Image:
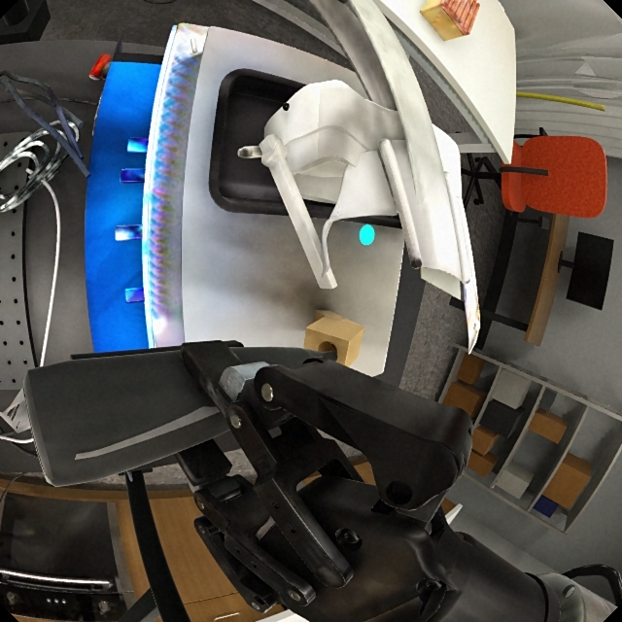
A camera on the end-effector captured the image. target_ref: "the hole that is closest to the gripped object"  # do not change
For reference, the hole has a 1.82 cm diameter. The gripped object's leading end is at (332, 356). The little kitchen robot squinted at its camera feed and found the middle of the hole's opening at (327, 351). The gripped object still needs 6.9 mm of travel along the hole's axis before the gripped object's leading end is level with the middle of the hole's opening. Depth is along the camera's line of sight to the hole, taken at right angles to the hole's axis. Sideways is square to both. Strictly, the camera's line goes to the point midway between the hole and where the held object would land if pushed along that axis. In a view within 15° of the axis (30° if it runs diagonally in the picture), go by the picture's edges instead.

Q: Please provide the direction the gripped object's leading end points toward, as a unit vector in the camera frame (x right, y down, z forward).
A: [0.53, -0.02, 0.85]
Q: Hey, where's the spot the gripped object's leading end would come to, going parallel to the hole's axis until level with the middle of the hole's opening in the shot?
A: (335, 353)
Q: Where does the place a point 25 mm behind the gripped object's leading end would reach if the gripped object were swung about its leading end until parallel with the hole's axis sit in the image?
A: (319, 368)
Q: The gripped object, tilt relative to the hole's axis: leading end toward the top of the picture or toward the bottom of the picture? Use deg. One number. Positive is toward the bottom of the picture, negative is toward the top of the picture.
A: 12
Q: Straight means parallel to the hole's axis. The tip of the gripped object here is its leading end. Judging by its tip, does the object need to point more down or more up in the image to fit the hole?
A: up
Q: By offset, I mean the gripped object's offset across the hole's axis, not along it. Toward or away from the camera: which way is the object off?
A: Toward the camera
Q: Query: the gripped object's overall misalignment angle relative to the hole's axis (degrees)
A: 13
